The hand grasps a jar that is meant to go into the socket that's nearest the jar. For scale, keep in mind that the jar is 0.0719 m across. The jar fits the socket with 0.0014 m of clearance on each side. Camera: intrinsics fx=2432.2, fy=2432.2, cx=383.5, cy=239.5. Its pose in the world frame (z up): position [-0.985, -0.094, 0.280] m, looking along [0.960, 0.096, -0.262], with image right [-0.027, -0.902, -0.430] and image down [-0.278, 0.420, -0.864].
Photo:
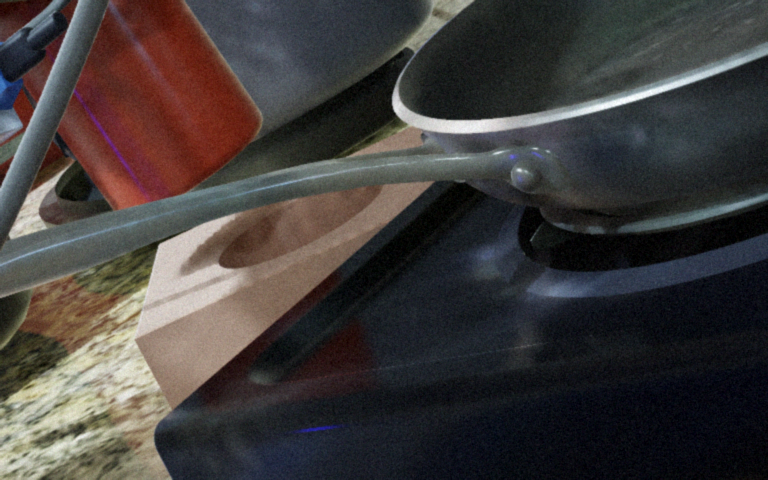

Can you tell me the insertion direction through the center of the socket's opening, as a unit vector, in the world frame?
[0.00, 0.00, -1.00]
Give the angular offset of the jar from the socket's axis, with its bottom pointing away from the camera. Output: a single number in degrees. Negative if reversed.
-2
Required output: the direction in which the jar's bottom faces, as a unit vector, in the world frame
[-0.01, -0.13, -0.99]
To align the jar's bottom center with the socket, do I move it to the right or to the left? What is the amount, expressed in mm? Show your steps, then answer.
Bottom at (194,171), socket at (300,222)
Gap along the axis ≈ 36.7 mm
Pushed straight in, it lands at (234,249)
Its miss has a component of 71.0 px to the left
Scale that way ≈ 2.44 px/mm
Offset = 71.0 / 2.44 = 29.1 mm
Answer: 29.1 mm right
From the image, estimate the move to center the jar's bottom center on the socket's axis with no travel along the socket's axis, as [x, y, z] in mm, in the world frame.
[-6.3, -30.3, 0.0]
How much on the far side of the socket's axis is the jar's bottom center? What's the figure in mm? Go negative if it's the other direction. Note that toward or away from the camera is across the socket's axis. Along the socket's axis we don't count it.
10.5
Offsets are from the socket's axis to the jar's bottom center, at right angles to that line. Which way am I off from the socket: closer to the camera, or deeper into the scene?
Deeper into the scene.
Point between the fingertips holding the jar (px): (106,3)
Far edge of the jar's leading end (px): (189,157)
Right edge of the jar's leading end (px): (263,123)
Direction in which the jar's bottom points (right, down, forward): [0.55, 0.80, 0.24]
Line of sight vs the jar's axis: 80°
